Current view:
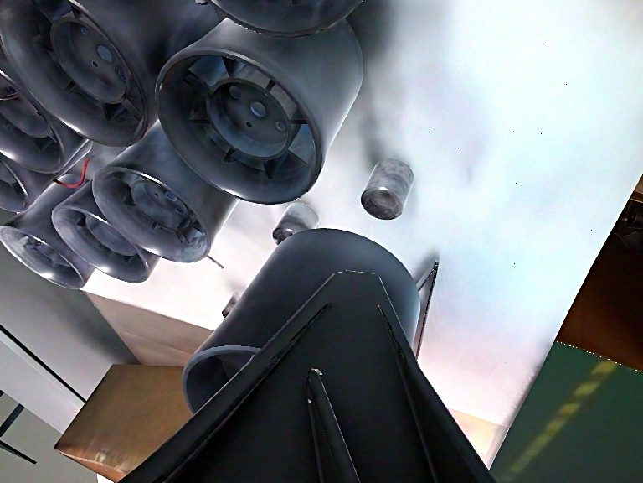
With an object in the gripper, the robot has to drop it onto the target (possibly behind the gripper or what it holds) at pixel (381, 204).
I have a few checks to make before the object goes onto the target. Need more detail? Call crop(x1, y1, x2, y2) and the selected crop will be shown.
crop(200, 80, 500, 380)
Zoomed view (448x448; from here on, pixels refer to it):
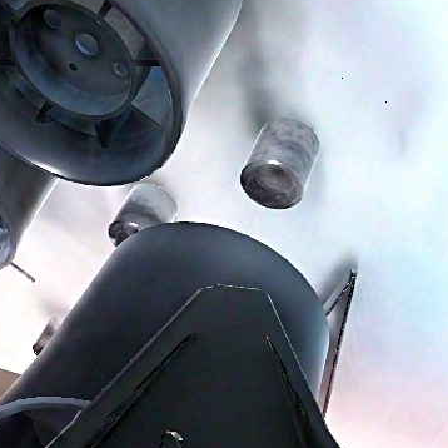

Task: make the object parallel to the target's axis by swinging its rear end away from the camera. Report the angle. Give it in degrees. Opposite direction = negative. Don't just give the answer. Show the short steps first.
If it were straight, the object would be seen about 57° from end-on
It's seen about 46° from end-on
Its rear end leans 57 - 46 = 11° toward the camera, so its leading end points away from the camera
Answer: 11

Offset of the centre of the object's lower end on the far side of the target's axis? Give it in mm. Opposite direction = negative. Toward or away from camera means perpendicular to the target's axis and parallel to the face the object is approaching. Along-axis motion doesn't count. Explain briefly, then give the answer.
Leading end at [210, 318], target at [270, 186]
Gap along the axis ≈ 49.4 mm
Pushed straight on, it lands at [271, 173]
Its miss has a component of 12.5 px toward the camera
Scale that way ≈ 2.68 px/mm
Offset = 12.5 / 2.68 = 4.7 mm
Answer: -4.7
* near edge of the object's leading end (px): [246, 233]
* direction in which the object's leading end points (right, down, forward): [0.32, -0.58, 0.75]
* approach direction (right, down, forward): [0.36, -0.71, 0.61]
